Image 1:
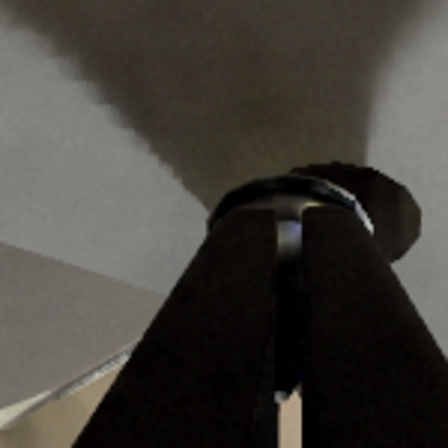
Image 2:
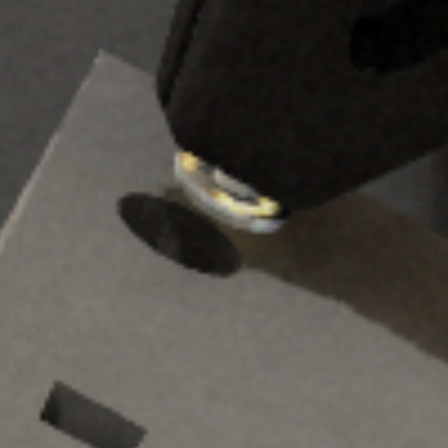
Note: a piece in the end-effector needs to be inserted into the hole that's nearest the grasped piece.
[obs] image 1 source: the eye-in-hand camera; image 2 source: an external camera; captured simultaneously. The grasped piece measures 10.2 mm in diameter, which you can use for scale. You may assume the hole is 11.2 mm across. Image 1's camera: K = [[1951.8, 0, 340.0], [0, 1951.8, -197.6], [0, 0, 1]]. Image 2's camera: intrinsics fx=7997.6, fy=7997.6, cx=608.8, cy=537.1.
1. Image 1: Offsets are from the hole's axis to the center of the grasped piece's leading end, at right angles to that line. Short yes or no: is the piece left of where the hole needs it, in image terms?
Yes
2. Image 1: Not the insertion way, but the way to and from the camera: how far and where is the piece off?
3.3 mm too close to the camera
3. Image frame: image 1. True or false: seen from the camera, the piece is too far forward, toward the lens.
True
